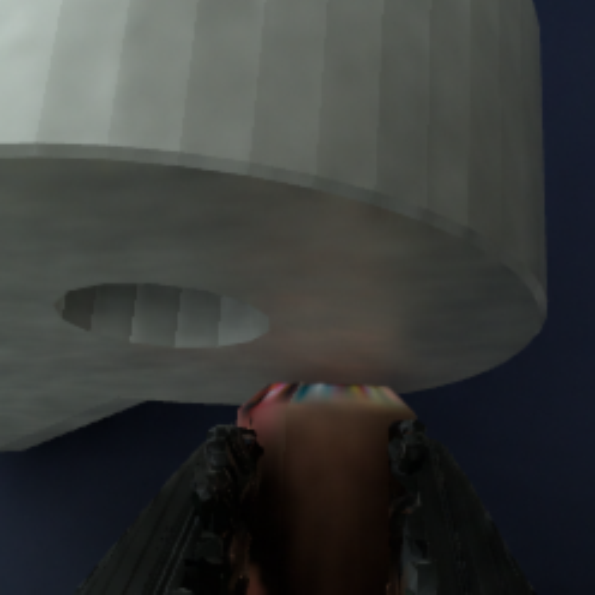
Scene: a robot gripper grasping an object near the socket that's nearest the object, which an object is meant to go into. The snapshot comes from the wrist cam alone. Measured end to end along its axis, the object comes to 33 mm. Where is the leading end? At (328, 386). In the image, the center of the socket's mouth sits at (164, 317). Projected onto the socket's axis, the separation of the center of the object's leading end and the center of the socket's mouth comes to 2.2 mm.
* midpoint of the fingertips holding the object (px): (326, 484)
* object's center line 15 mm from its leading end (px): (321, 560)
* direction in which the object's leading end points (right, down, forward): [0.03, -0.97, 0.25]
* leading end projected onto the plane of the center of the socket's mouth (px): (330, 362)
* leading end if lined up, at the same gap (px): (160, 343)
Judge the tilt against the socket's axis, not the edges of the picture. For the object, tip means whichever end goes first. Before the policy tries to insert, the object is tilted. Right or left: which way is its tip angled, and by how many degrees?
Left, 2 degrees
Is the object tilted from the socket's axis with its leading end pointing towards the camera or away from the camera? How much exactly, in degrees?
towards, 11 deg
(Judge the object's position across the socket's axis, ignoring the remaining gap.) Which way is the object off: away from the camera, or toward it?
away
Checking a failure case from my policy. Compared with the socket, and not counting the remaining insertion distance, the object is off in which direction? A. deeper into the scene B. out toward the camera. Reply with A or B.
A
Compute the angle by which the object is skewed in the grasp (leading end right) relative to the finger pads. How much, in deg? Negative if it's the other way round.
0
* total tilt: 11 deg
